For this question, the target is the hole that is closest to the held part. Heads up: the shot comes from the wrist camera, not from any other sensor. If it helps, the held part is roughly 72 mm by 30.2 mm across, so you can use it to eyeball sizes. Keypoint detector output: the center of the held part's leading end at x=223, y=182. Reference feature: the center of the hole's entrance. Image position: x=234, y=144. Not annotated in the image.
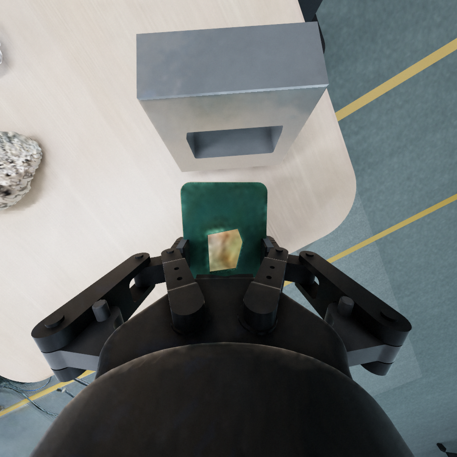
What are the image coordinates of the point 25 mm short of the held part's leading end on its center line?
x=224, y=211
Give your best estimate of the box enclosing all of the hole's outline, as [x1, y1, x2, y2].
[184, 125, 285, 158]
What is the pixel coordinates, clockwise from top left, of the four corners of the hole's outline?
x=184, y=132, x=285, y=125, x=272, y=152, x=194, y=158
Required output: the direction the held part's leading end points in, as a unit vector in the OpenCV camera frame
[-0.01, -0.99, -0.15]
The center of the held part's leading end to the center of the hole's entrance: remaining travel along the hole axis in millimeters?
31.6 mm
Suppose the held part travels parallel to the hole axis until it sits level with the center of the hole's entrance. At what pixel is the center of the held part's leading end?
x=221, y=149
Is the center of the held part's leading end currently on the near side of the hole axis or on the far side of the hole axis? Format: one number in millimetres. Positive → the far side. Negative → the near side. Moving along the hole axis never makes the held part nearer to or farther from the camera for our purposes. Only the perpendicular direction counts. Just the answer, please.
5.1
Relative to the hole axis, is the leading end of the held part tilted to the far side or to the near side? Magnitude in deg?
16 deg to the near side
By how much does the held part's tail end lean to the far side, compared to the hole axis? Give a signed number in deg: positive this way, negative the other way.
16
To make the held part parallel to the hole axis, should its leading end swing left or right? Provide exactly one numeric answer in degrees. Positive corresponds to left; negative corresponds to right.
4
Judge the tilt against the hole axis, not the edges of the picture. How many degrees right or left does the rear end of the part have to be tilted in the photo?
4° right.
